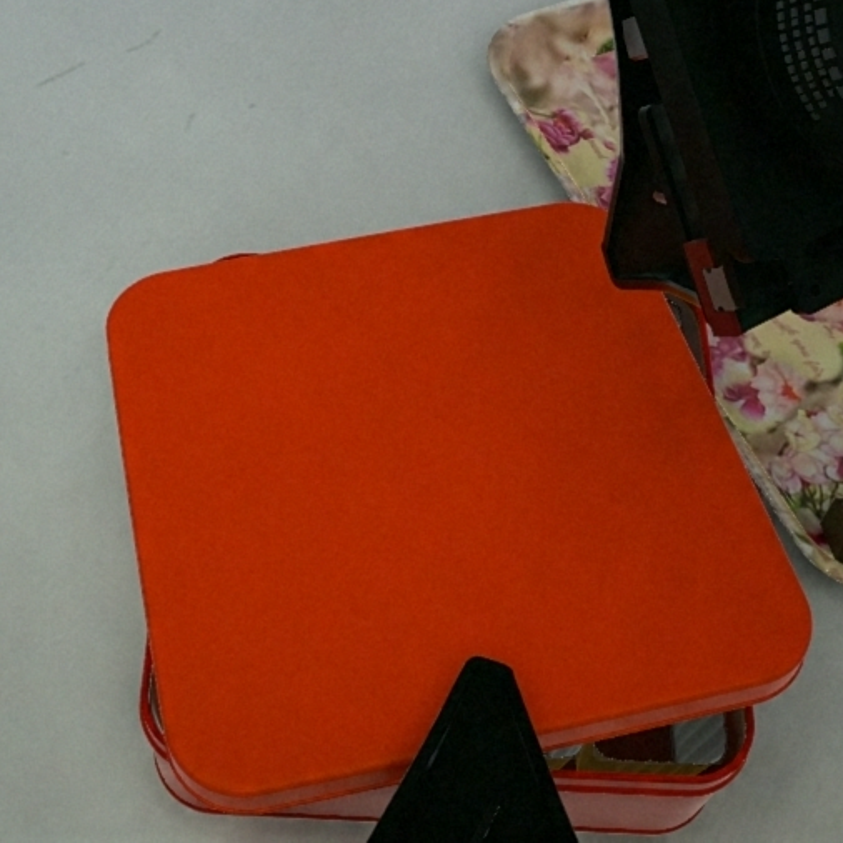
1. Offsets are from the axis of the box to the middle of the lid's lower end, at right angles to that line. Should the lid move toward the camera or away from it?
away
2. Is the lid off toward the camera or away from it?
toward
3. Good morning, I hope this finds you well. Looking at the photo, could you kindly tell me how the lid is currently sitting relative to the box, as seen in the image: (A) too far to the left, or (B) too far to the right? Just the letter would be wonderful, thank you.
A
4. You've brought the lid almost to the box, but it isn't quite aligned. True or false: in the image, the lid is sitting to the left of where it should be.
True
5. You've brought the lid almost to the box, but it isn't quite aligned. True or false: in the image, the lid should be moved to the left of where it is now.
False
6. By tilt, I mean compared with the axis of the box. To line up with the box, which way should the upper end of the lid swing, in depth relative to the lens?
Toward the lens
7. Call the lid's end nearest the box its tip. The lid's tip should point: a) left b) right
a
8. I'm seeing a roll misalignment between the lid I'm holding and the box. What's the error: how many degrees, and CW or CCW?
15° CCW
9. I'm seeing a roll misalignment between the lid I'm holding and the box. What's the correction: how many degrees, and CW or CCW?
15° CW
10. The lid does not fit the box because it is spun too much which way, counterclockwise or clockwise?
counterclockwise
